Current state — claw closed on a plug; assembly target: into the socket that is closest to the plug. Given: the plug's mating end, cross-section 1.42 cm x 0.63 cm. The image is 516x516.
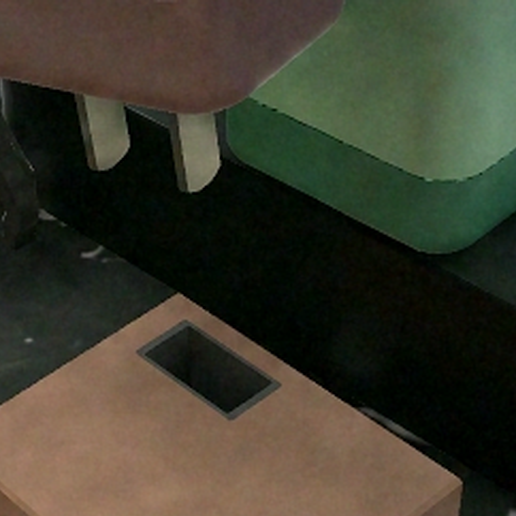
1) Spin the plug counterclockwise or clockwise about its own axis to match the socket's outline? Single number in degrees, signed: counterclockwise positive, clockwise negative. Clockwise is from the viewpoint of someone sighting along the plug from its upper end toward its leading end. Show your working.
Across its leading end, its midline runs from (106, 162) to (206, 186)
Matched to the socket, that would run from (114, 156) to (197, 192)
So it's rolled about 12° counterclockwise
=> -12

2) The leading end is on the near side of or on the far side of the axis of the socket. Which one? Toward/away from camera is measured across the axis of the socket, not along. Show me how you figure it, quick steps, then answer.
Leading end at (155, 174), socket at (207, 368)
Gap along the axis ≈ 35.1 mm
Pushed straight in, it lands at (169, 396)
Its miss has a component of 25.8 px to the near side
Scale that way ≈ 5.31 px/mm
Offset = 25.8 / 5.31 = 4.9 mm
=> Near side

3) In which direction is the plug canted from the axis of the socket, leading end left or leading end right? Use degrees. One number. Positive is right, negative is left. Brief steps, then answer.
Leading end at (155, 174)
20 mm back along its center line: (127, 9)
If it were straight, that would be at (144, 17)
The difference has a component of 16.7 px left
At about 9.6 px/mm, that's 16.7 / 9.6 = 1.7 mm
Its upper end leans asin(1.7 / 20) = 5° that way, so its leading end points right
=> +5

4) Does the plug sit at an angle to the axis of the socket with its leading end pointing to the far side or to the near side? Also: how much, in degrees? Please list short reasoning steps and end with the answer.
Leading end at (155, 174)
20 mm back along its center line: (127, 9)
If it were straight, that would be at (144, 17)
The difference has a component of 10.2 px to the far side
At about 4.9 px/mm, that's 10.2 / 4.9 = 2.1 mm
Its upper end leans asin(2.1 / 20) = 6° that way, so its leading end points to the near side
=> 6 degrees to the near side
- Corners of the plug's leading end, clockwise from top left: (89, 175), (122, 149), (222, 172), (190, 200)
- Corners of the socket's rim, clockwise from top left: (143, 354), (188, 325), (273, 382), (227, 414)
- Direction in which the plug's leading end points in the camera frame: [0.20, 0.78, 0.59]
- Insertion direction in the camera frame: [0.12, 0.72, 0.68]
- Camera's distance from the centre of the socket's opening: 19.9 cm
